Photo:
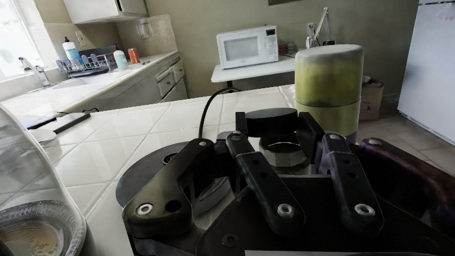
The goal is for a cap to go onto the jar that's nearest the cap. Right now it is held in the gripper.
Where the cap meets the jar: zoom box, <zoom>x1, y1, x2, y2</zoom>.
<zoom>180, 60, 330, 210</zoom>
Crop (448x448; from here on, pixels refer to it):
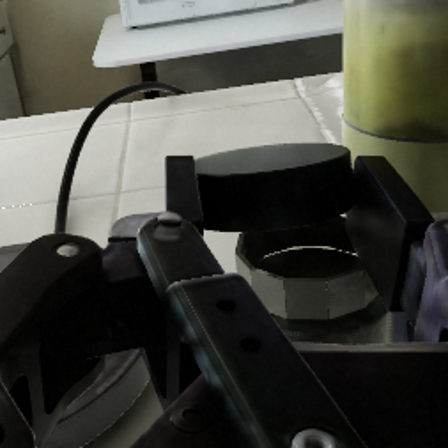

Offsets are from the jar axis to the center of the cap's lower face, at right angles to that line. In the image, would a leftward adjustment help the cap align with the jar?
No

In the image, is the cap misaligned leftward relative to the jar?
Yes

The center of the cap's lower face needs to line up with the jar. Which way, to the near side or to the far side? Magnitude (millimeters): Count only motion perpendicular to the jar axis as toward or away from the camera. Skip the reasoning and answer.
2 mm to the near side

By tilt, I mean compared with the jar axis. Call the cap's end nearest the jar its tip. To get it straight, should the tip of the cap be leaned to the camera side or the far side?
Lean it 12.8° to the far side.

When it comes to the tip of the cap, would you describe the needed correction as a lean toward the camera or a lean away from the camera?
Away
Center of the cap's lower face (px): (267, 210)
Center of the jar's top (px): (308, 242)
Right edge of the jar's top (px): (384, 238)
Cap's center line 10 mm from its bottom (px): (263, 173)
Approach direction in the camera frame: [0.15, 0.90, 0.42]
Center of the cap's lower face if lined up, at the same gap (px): (306, 211)
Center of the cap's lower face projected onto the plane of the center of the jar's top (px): (269, 240)
